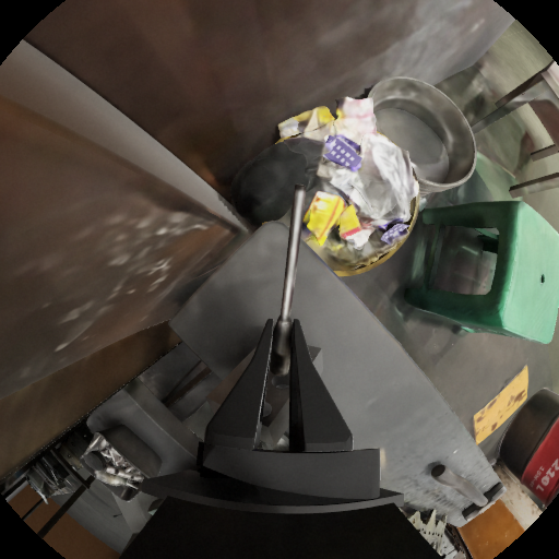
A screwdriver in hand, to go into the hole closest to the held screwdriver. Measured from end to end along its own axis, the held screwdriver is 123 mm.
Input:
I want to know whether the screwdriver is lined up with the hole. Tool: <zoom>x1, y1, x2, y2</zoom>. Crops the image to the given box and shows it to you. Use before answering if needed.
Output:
<zoom>210, 300, 320, 410</zoom>
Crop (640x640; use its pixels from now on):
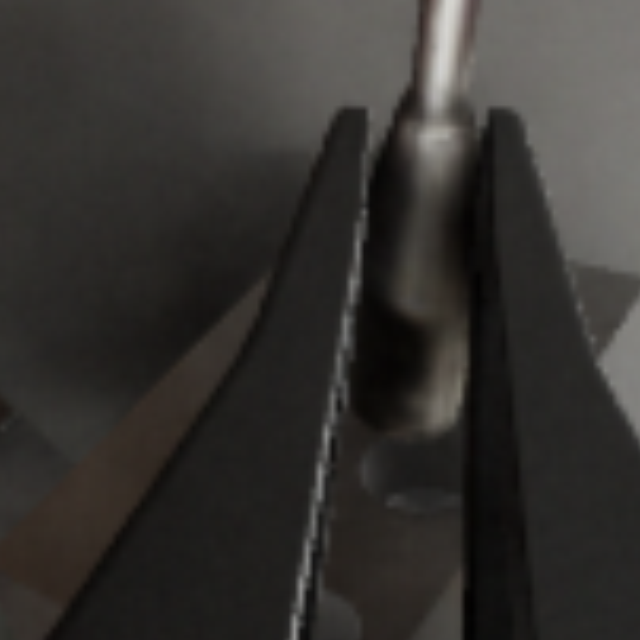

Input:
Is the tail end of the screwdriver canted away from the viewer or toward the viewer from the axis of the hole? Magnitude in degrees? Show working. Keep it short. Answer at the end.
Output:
If it were straight, the screwdriver would be seen about 47° from end-on
It's seen about 39° from end-on
Its tail end leans 47 - 39 = 8° toward the viewer, so its leading end points away from the viewer
Final answer: 8° toward

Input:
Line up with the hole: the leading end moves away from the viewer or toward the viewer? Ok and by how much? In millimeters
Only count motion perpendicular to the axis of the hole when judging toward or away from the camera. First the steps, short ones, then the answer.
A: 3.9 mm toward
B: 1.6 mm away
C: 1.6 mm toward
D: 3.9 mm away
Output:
Leading end at (399, 400), hole at (418, 471)
Gap along the axis ≈ 9.1 mm
Pushed straight in, it lands at (409, 450)
Its miss has a component of 21.9 px away from the viewer
Scale that way ≈ 5.57 px/mm
Offset = 21.9 / 5.57 = 3.9 mm
Final answer: A

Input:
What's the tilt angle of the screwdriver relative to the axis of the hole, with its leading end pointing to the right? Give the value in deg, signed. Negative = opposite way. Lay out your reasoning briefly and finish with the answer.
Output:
Leading end at (399, 400)
50 mm back along its center line: (441, 86)
If it were straight, that would be at (334, 53)
The difference has a component of 98.0 px to the right
At about 9.81 px/mm, that's 98.0 / 9.81 = 10.0 mm
Its tail end leans asin(10.0 / 50) = 12° that way, so its leading end points to the left
Final answer: -12
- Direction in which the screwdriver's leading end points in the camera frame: [-0.09, 0.86, 0.50]
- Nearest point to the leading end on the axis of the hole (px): (409, 421)
